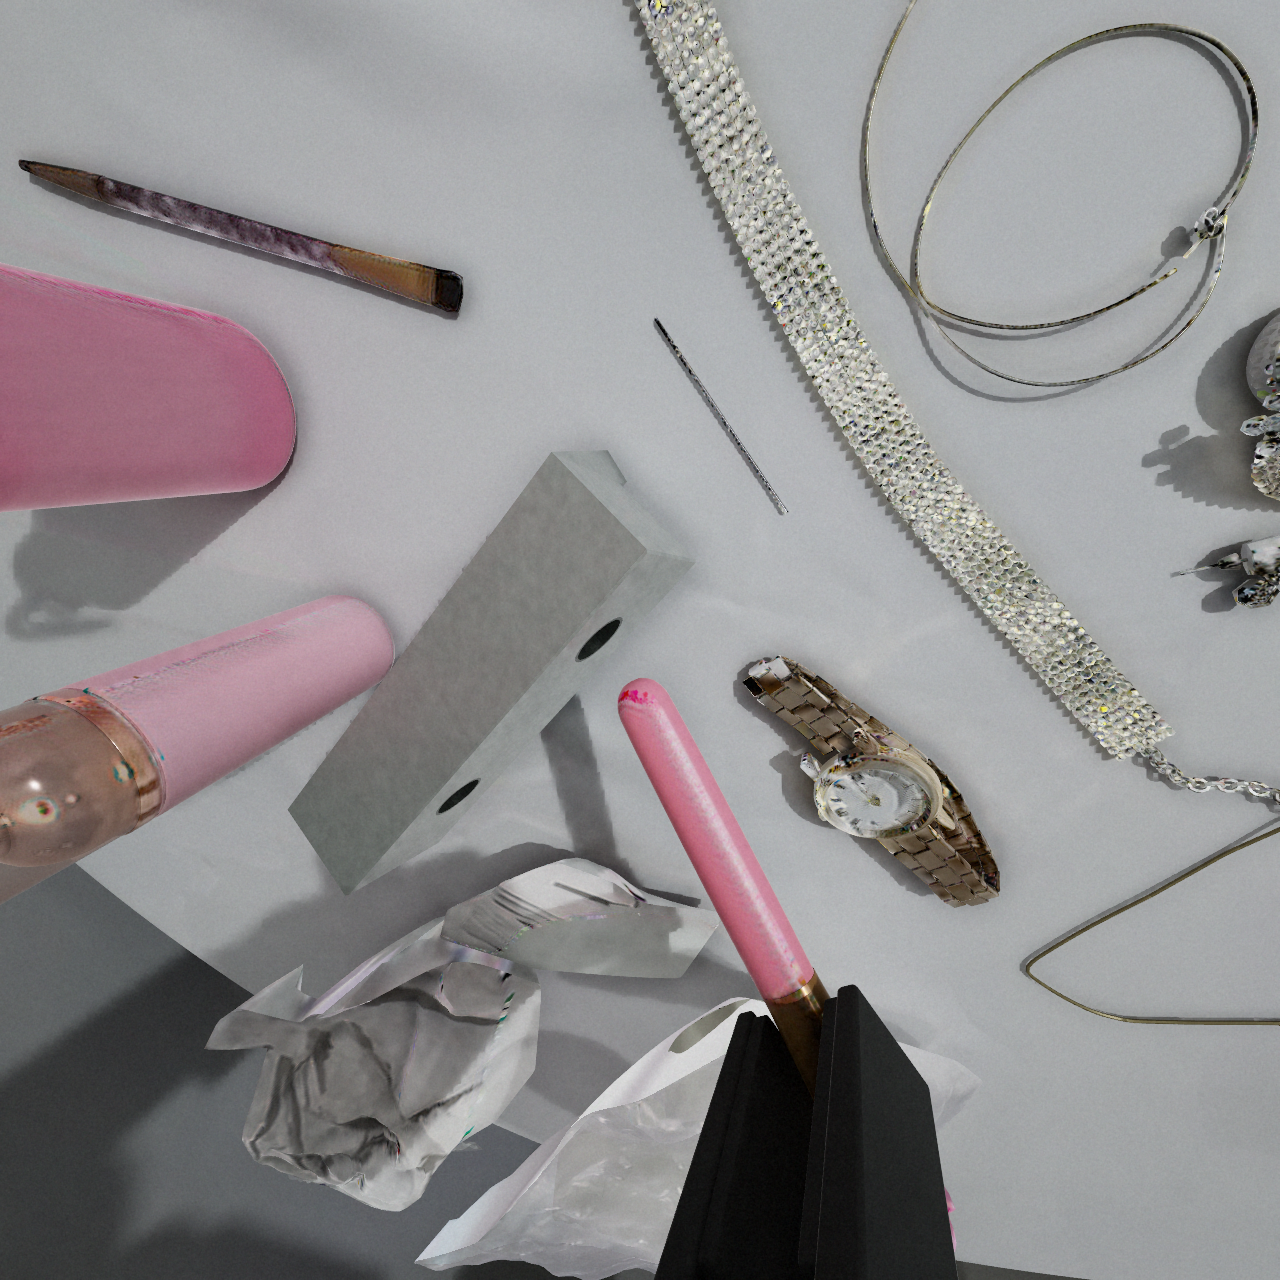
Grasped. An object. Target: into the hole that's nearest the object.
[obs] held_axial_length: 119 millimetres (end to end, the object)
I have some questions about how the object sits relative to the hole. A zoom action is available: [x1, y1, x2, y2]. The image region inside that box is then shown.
[490, 500, 880, 890]
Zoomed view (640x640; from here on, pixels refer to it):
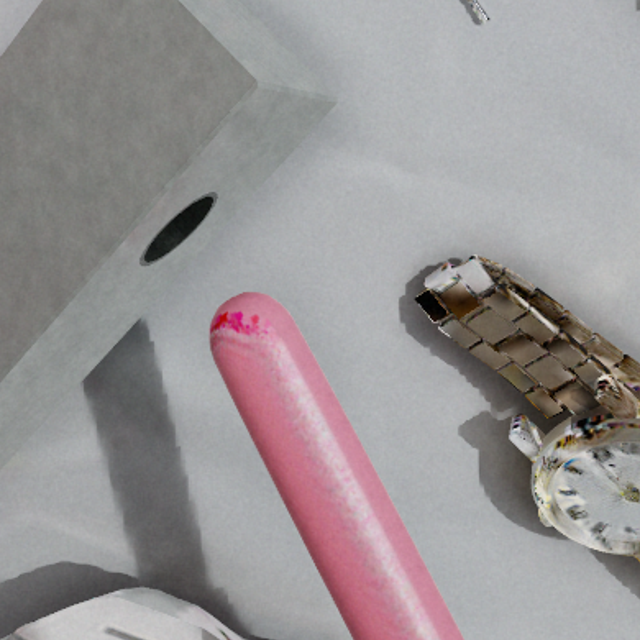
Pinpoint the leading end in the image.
[231, 297]
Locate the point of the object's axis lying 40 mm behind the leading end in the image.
[371, 560]
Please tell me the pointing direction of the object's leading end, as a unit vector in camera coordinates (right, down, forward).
[-0.47, -0.85, 0.24]
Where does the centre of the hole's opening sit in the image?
[179, 229]
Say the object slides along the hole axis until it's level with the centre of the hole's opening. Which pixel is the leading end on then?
[172, 231]
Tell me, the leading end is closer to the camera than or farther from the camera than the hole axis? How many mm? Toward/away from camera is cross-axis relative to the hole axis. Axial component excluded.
closer, 2 mm
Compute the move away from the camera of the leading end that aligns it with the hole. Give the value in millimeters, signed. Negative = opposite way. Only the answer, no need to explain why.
+2
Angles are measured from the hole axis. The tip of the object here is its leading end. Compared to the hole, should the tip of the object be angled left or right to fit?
Left.
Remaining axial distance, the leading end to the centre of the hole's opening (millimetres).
13 mm
